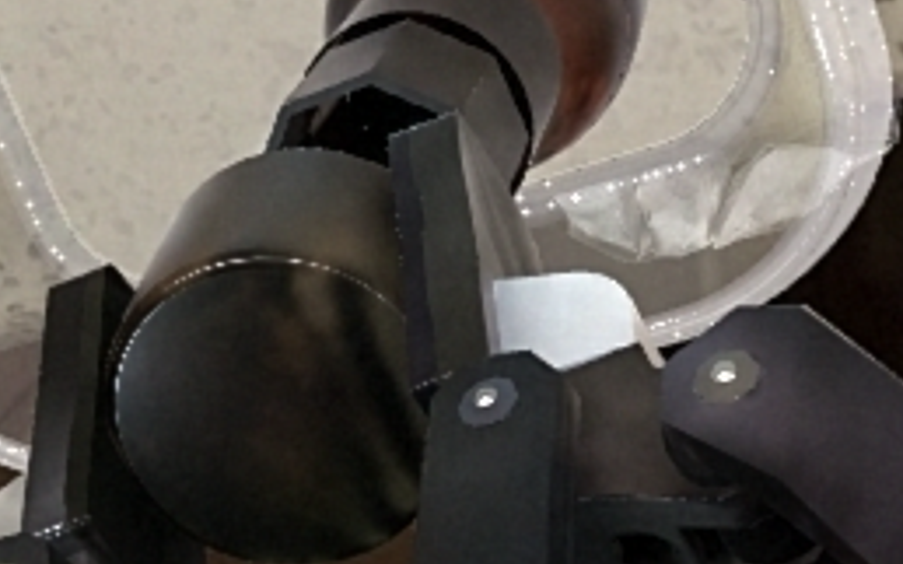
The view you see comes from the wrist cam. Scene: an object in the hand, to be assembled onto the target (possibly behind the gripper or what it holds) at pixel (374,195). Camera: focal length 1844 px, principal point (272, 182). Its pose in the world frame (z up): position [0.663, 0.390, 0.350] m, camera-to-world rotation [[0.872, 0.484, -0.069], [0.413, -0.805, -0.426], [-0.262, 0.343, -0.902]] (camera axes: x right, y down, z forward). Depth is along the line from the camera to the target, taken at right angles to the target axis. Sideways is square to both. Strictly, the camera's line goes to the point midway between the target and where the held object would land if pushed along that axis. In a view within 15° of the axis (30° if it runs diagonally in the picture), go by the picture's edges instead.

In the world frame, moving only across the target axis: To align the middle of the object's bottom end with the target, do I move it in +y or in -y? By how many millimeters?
5.9 mm +y

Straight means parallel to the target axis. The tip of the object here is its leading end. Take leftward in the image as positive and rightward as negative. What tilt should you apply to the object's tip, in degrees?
-7°

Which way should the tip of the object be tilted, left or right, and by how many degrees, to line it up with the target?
Right, 7 degrees

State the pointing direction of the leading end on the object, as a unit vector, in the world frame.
[-0.13, -0.02, -0.99]

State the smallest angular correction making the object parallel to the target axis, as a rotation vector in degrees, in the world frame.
[1, -7, 0]

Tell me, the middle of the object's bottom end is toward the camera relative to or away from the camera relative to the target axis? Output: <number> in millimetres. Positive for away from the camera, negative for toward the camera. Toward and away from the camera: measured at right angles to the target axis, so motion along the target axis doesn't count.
5.9
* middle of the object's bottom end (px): (312, 298)
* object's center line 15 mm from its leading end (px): (294, 366)
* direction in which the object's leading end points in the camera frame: [0.14, -0.38, 0.91]
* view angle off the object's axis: 27°
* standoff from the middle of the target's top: 17.8 mm
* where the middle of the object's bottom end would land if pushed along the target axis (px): (350, 235)
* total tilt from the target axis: 7°
